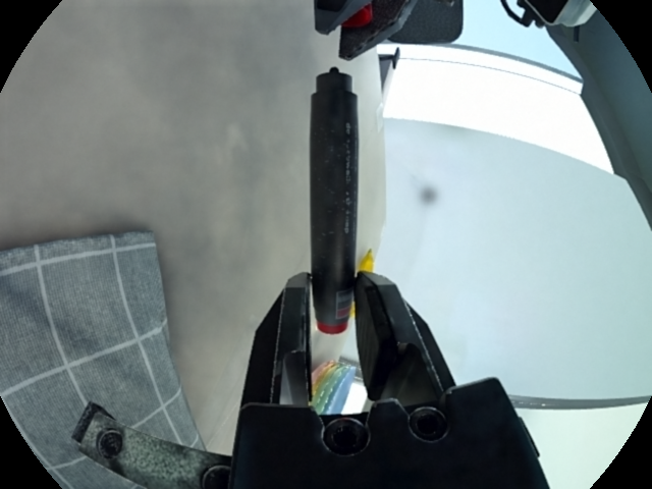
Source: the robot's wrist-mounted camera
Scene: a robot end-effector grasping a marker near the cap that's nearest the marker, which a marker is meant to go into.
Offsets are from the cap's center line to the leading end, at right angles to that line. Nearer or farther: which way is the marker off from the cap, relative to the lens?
Farther

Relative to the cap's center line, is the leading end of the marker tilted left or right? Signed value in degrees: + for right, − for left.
-5

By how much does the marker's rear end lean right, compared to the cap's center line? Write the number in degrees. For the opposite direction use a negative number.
+5
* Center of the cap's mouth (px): (348, 15)
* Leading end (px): (334, 66)
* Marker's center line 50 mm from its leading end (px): (334, 192)
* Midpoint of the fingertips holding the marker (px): (331, 280)
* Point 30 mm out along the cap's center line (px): (342, 77)
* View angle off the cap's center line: 54°
